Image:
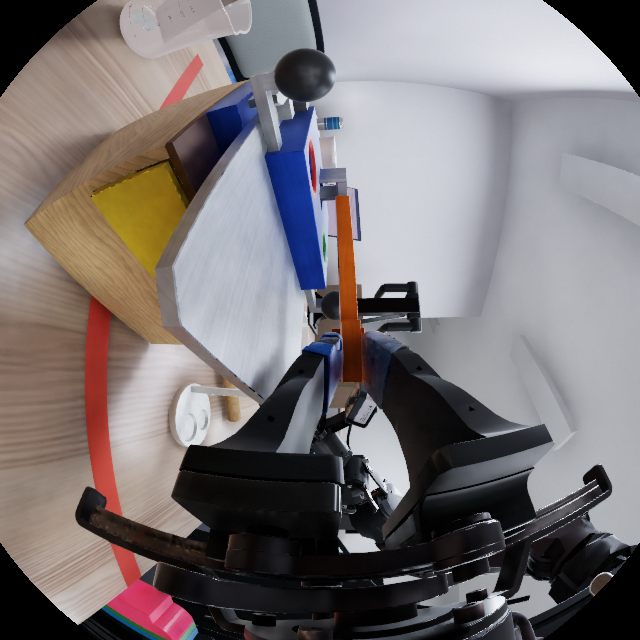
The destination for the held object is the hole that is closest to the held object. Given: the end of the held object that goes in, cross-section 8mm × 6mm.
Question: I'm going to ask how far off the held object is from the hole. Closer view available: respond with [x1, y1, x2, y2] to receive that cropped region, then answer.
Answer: [300, 140, 400, 240]
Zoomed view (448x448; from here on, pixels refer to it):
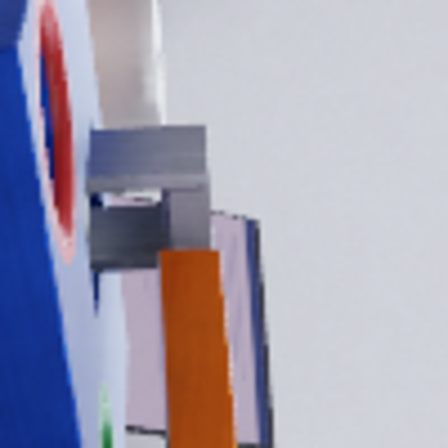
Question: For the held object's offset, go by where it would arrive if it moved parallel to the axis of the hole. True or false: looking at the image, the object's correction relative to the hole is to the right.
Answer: False
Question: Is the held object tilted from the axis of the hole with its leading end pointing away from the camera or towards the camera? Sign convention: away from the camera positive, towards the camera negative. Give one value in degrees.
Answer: -18
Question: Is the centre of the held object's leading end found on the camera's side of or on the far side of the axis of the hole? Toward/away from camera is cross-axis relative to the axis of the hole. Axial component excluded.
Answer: far side
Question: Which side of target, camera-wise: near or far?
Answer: Far.
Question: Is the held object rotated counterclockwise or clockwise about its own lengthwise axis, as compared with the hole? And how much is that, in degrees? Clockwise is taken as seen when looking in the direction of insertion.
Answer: clockwise, 4 degrees
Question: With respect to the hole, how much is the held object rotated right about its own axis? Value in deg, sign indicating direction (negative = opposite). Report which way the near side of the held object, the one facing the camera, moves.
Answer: 4
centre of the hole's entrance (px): (122, 224)
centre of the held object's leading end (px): (188, 258)
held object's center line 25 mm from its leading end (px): (198, 416)
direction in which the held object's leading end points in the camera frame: [-0.01, -0.98, 0.21]
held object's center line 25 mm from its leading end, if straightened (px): (192, 375)
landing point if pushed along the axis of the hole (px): (188, 238)
